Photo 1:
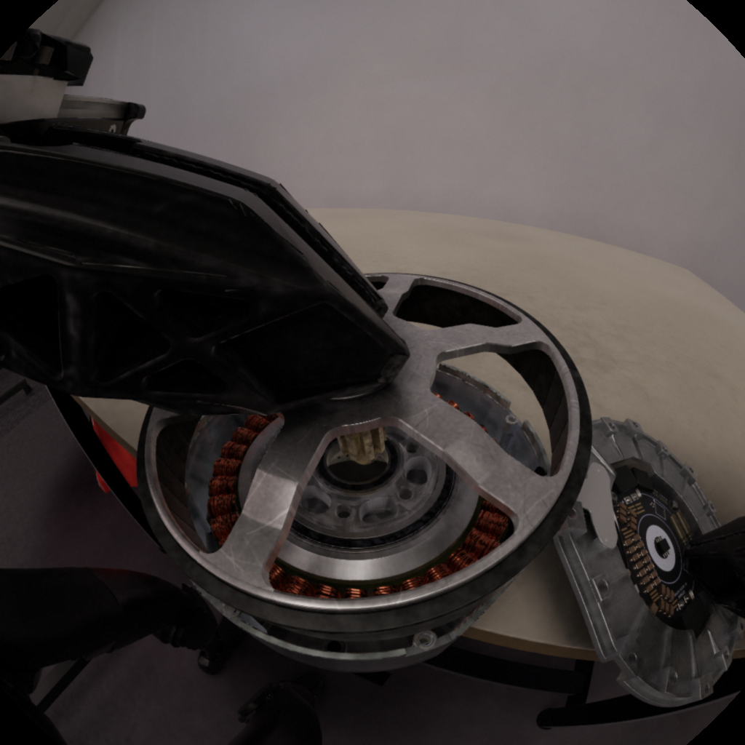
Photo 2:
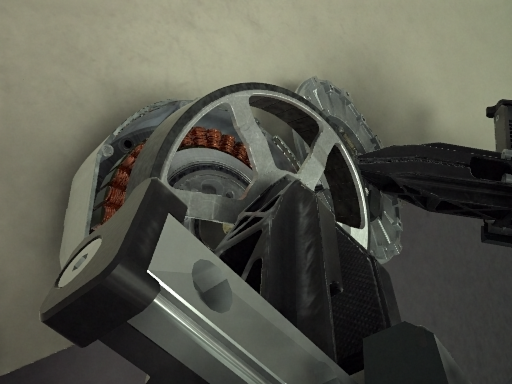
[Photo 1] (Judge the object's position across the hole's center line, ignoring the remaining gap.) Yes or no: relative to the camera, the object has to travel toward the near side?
No
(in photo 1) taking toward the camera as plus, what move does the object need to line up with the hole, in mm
-1 mm
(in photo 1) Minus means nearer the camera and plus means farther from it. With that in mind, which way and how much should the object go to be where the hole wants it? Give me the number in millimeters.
+1 mm
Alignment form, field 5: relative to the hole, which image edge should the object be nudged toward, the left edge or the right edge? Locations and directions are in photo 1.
Left edge
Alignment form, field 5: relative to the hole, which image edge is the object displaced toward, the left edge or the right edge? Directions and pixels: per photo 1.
Right edge
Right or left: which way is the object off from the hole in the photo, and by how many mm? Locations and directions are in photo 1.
Right, 2 mm
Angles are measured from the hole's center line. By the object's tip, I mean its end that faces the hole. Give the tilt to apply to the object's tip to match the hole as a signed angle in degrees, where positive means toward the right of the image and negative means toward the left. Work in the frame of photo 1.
-5.6°
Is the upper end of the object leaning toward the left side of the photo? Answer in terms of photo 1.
Yes
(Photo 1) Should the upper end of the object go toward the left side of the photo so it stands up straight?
No
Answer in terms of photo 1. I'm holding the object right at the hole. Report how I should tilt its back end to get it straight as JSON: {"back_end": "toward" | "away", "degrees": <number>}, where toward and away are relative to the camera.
{"back_end": "away", "degrees": 6.6}
